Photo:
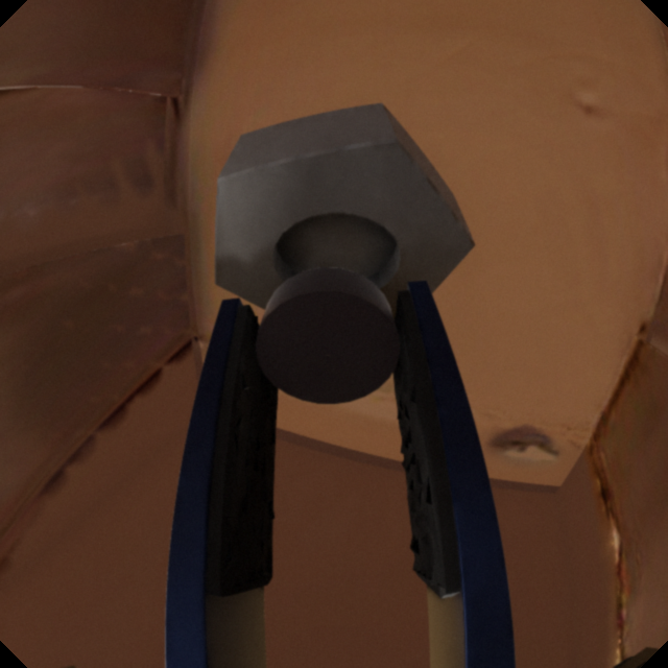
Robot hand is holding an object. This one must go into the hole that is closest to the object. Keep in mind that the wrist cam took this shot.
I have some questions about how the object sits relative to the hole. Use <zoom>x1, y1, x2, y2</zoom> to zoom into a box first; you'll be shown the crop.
<zoom>210, 170, 460, 420</zoom>
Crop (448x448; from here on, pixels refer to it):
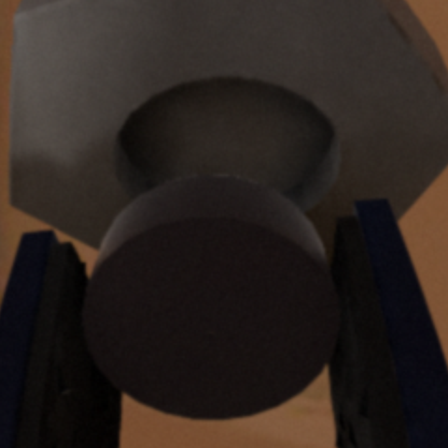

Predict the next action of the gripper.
Swing the object's tail end 24.1 degrees further from the camera, pivoting on its leading end. Shift the object 2 mm to the right. Then slide it straight in.

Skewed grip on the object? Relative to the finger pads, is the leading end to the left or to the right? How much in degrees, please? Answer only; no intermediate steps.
0.3 degrees right
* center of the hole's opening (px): (226, 167)
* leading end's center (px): (212, 277)
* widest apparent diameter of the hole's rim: 229 px
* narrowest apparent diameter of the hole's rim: 157 px
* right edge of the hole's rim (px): (339, 168)

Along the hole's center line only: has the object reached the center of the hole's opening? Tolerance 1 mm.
no
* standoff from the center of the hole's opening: 18 mm
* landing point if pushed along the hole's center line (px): (213, 166)
